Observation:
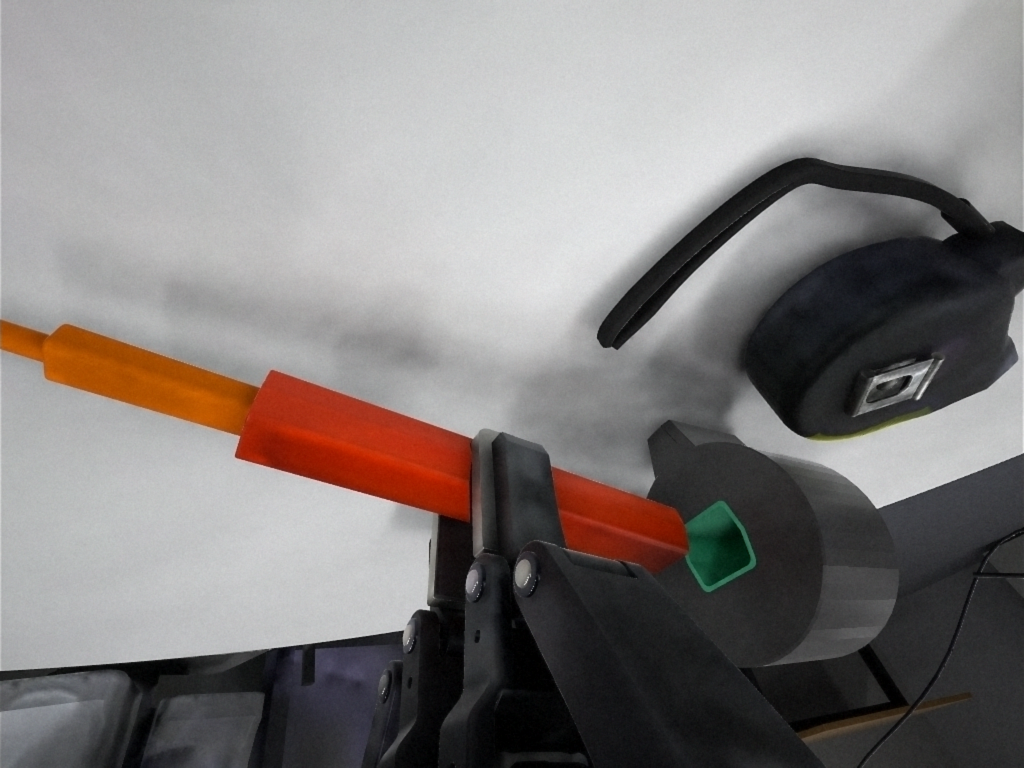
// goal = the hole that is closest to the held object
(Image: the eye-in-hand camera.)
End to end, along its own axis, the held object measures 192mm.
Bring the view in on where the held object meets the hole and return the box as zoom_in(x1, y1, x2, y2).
zoom_in(580, 420, 830, 670)
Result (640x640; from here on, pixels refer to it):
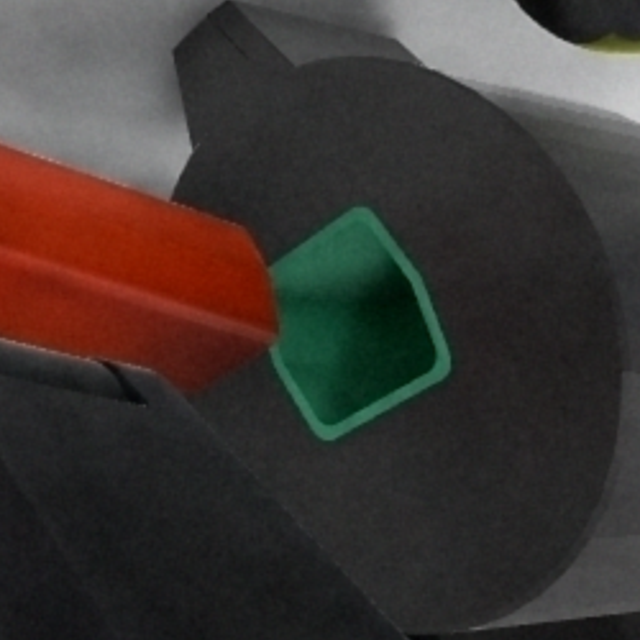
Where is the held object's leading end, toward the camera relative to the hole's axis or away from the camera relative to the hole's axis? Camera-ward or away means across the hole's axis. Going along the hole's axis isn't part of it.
Away
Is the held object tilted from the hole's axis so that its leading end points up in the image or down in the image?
Down
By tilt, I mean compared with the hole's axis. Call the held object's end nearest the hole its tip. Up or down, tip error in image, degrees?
Down 10°
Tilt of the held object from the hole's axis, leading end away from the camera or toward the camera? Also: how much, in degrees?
3° toward
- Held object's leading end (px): [218, 309]
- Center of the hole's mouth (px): [343, 322]
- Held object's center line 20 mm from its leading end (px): [102, 273]
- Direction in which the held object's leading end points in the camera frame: [0.86, 0.35, 0.36]
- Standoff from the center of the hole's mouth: 18.0 mm
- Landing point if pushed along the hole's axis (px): [308, 316]
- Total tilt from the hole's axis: 10°
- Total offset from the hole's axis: 5.6 mm
